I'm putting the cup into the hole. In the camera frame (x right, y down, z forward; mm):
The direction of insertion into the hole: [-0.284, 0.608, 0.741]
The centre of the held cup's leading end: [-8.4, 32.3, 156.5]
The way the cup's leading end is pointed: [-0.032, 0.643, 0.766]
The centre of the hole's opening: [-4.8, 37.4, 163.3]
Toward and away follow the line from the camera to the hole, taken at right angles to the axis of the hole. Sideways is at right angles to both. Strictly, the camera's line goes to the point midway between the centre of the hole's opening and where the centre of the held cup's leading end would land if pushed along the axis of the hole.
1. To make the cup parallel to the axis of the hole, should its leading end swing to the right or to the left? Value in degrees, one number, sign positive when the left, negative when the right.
14
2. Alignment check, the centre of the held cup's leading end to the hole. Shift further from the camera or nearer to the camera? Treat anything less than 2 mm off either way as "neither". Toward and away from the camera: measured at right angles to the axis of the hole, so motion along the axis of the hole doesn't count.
Further
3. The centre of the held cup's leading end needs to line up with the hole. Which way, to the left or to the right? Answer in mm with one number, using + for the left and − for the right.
-5.2
